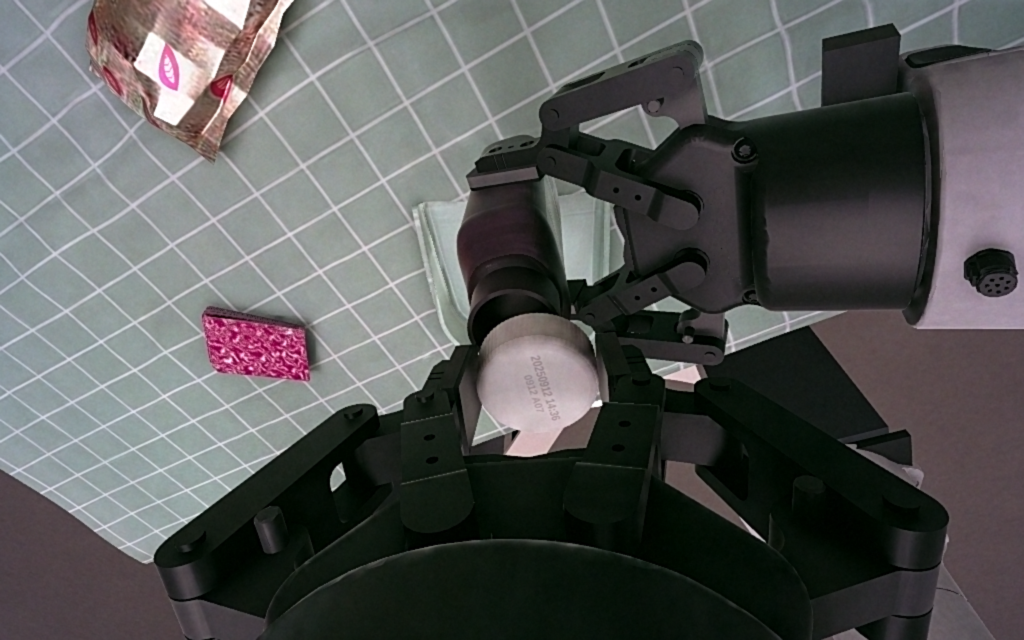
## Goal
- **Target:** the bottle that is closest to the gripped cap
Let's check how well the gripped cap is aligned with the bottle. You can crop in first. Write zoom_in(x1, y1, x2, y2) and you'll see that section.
zoom_in(400, 190, 680, 470)
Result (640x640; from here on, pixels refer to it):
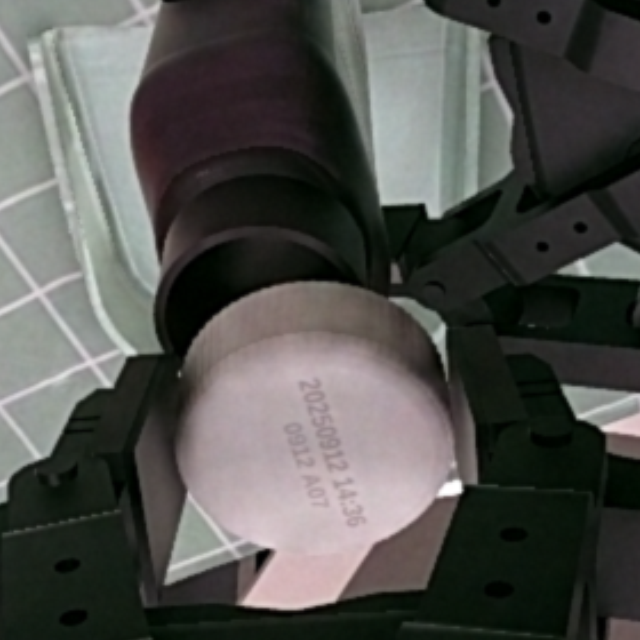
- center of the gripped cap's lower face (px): (312, 391)
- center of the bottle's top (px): (260, 320)
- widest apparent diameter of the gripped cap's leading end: 267 px
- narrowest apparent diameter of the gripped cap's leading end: 212 px
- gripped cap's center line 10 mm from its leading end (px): (313, 432)
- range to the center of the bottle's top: 19.2 cm
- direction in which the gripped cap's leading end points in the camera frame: [0.02, -0.54, 0.84]
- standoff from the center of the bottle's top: 11 mm
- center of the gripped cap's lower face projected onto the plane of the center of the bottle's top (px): (312, 351)
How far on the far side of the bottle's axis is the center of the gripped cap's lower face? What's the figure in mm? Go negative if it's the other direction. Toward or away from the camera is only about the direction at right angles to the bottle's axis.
6
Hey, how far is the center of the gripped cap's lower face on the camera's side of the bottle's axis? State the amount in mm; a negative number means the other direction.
-6
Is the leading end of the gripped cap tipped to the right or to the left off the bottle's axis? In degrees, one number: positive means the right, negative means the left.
-1.0
